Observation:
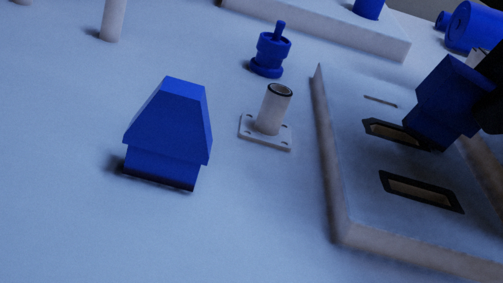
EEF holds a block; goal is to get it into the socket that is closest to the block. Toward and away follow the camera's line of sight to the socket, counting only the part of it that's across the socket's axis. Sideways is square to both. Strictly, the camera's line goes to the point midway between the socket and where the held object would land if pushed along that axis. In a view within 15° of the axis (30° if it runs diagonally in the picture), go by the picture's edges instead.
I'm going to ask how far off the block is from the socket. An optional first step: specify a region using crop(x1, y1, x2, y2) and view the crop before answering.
crop(330, 30, 500, 200)
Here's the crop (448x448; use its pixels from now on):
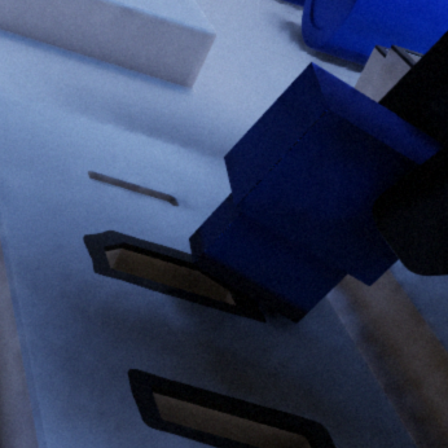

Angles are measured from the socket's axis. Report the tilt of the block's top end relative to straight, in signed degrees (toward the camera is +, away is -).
+3.8°

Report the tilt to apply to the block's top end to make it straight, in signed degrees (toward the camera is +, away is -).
-3.8°

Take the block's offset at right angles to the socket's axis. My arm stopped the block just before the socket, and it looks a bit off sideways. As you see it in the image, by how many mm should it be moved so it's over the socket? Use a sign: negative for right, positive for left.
+9 mm

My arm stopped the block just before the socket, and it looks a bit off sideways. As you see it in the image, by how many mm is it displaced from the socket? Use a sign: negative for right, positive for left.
-9 mm
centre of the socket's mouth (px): [170, 270]
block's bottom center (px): [241, 276]
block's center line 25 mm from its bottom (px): [378, 137]
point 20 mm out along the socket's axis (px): [234, 136]
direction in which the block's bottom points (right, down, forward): [-0.49, 0.67, 0.56]
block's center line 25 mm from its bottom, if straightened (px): [329, 104]
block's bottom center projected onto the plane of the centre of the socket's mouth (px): [231, 295]
